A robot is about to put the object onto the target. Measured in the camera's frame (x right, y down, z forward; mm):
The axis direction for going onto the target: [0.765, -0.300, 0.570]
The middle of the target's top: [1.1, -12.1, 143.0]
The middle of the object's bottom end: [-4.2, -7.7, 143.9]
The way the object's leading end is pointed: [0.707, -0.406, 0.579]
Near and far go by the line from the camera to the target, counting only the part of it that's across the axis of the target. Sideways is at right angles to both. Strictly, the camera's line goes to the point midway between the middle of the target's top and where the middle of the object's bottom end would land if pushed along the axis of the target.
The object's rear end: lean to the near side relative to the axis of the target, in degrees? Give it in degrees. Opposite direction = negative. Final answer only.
1.5
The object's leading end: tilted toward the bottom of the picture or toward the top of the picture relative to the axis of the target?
up
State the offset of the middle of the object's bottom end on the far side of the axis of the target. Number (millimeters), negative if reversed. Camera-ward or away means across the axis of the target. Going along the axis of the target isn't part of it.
4.3
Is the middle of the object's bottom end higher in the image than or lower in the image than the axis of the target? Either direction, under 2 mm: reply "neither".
lower
